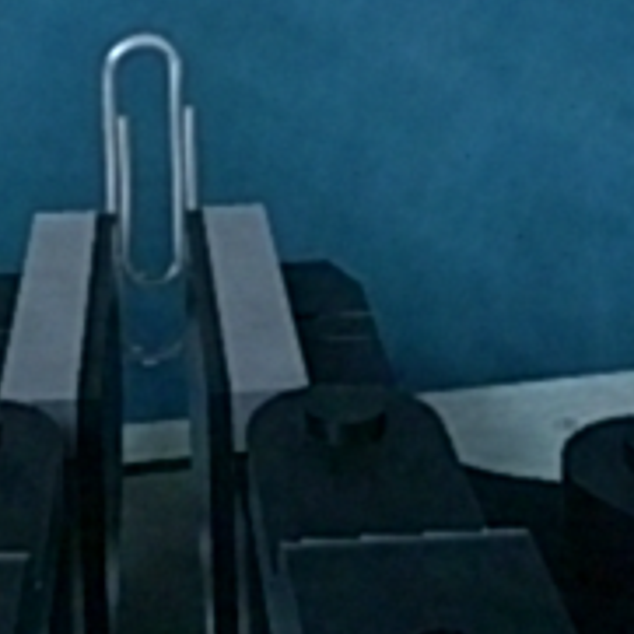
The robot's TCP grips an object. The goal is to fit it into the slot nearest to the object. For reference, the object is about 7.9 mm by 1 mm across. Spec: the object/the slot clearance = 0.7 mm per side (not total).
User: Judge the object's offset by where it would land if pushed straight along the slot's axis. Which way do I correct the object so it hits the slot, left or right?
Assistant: left
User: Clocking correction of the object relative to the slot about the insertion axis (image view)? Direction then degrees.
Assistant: CW 25 deg
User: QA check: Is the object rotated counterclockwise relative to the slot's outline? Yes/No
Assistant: Yes
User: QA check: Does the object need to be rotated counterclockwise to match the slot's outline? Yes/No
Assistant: No
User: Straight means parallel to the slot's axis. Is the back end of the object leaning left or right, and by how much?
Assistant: Right, 8°
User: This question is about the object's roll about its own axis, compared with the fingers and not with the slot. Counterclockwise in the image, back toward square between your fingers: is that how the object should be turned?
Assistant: No
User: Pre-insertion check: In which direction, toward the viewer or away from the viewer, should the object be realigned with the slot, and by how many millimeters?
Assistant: Away from the viewer, 5 mm
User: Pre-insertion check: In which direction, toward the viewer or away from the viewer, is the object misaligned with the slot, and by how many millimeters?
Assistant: Toward the viewer, 5 mm
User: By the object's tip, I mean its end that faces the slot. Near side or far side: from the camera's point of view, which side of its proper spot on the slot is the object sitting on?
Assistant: Near side
